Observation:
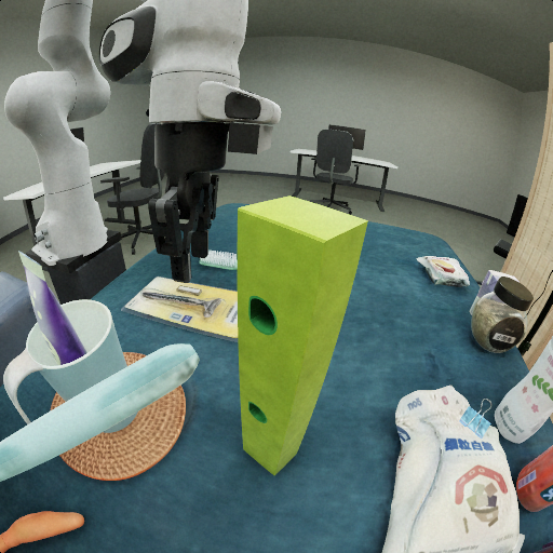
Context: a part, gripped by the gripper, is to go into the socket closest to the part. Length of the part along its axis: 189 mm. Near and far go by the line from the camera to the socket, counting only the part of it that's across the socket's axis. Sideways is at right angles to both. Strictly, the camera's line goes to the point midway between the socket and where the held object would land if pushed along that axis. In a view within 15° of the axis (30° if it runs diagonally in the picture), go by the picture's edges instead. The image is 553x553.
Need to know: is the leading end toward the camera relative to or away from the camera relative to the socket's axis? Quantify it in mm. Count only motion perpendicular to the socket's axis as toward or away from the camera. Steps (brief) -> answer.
Leading end at [194, 352], socket at [260, 315]
Gap along the axis ≈ 29.7 mm
Pushed straight in, it lands at [253, 316]
Its miss has a component of 6.4 px away from the camera
Scale that way ≈ 1.37 px/mm
Offset = 6.4 / 1.37 = 4.7 mm
Answer: 4.7 mm away

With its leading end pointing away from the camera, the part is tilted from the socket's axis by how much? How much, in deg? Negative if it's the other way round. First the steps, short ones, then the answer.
If it were straight, the part would be seen about 72° from end-on
It's seen about 82° from end-on
Its rear end leans 82 - 72 = 10° away from the camera, so its leading end points toward the camera
Answer: -10

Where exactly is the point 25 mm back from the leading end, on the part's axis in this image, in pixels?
[135, 387]

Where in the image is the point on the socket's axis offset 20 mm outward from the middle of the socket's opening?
[221, 340]

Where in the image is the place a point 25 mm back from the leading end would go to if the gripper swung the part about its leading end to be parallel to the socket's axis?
[134, 387]

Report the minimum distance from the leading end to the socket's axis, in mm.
4.8
